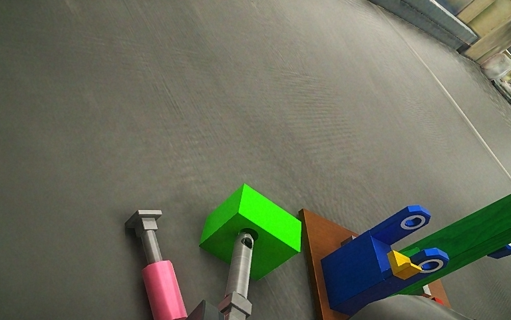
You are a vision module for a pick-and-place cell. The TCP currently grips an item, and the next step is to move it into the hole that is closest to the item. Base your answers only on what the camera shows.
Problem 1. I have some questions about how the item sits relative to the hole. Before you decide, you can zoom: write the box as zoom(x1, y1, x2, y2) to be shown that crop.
zoom(210, 220, 310, 320)
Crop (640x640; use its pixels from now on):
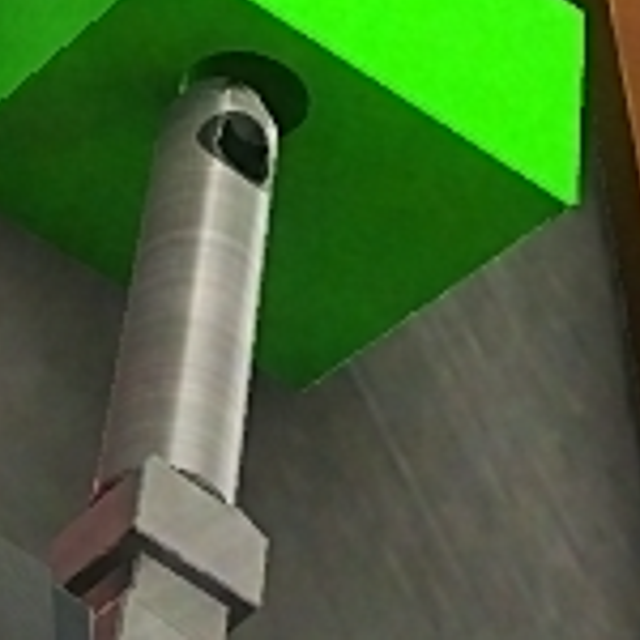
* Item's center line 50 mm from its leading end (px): [154, 564]
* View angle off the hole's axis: 48°
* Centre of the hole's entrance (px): [244, 97]
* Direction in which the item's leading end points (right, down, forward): [0.07, -0.48, 0.88]
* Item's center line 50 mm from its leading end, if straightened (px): [127, 636]
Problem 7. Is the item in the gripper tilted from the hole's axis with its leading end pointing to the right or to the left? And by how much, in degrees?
Left, 1°
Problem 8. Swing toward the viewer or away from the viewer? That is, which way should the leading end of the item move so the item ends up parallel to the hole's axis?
Toward
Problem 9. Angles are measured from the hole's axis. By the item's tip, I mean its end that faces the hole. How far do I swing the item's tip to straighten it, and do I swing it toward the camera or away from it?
9°, toward the camera
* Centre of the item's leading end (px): [221, 109]
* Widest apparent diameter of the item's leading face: 96 px
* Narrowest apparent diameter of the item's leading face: 76 px
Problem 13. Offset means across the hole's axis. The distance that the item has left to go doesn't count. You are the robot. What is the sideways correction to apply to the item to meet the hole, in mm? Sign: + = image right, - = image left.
+1.8 mm
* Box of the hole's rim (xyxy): [180, 51, 309, 141]
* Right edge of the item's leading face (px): [268, 116]
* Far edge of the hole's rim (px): [237, 140]
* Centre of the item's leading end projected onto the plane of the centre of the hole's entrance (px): [224, 93]
